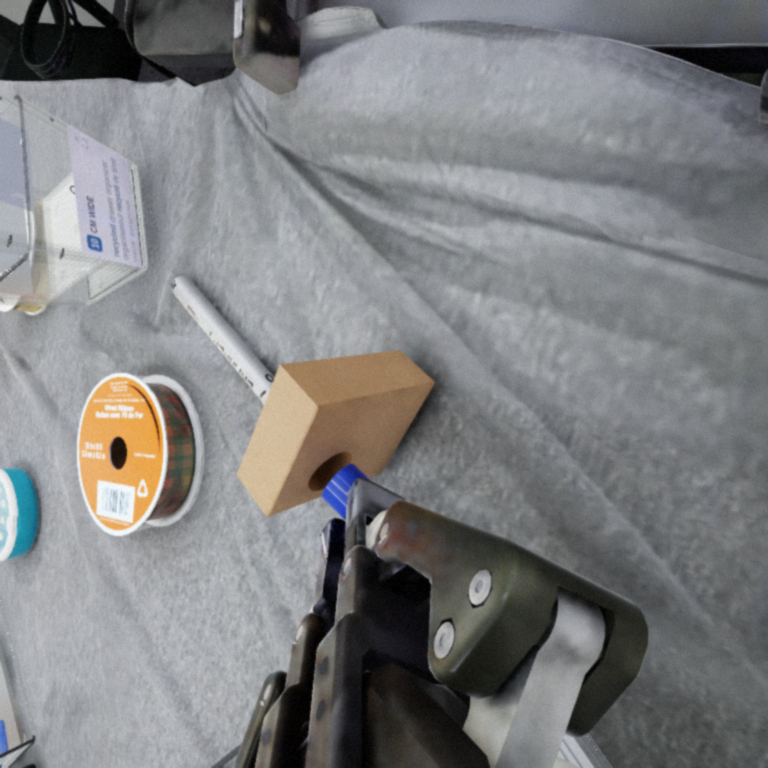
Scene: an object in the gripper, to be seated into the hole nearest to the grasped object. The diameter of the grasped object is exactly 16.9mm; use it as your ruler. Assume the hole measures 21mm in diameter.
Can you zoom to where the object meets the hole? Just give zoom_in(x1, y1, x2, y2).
zoom_in(270, 420, 370, 520)
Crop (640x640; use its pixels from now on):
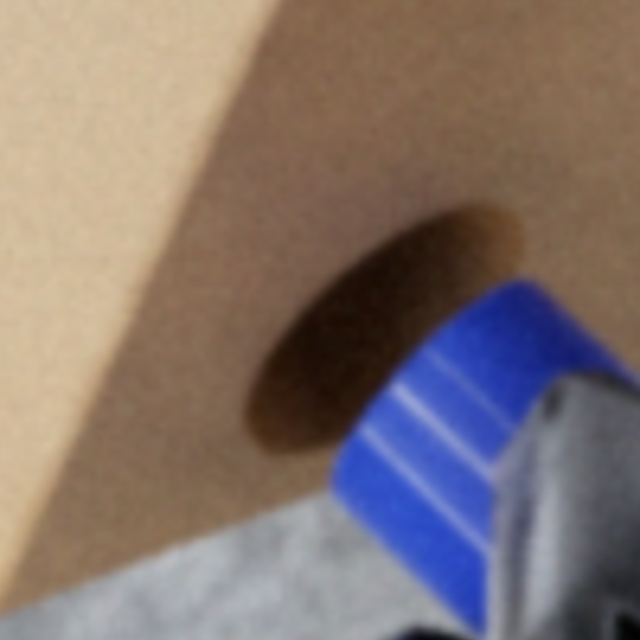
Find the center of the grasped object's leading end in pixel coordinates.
[433, 386]
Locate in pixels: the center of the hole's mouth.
[388, 330]
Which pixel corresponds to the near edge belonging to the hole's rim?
[341, 274]
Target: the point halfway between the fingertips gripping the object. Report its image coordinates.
[625, 616]
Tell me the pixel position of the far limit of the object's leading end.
[455, 415]
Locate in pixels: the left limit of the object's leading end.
[330, 495]
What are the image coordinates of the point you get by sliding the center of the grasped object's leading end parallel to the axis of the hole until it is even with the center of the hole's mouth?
[354, 292]
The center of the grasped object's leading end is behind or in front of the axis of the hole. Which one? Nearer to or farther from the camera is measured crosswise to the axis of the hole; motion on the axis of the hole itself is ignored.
In front
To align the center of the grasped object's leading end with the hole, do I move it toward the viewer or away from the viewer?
Away
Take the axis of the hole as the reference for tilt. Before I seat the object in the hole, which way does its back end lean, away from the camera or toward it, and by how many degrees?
Away from the camera, by 8 degrees.
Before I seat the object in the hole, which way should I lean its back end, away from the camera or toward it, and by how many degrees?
Toward the camera, by 8 degrees.
